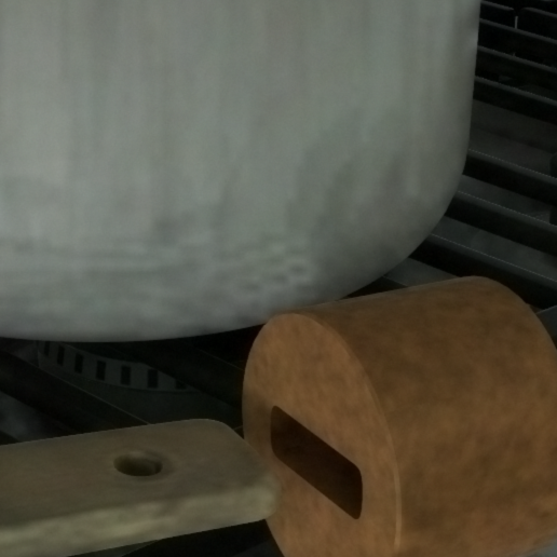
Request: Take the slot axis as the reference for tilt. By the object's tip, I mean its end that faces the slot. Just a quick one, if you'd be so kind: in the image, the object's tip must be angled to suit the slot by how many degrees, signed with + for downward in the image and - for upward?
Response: -4°

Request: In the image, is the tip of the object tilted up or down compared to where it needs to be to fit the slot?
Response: down

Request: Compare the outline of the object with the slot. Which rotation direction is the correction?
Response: Counterclockwise

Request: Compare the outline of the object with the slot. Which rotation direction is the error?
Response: Clockwise

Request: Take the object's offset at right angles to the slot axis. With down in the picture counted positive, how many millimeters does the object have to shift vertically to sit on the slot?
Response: 2 mm

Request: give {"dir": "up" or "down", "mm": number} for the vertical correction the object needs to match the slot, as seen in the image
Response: {"dir": "down", "mm": 2}

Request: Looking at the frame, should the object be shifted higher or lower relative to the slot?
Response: Lower
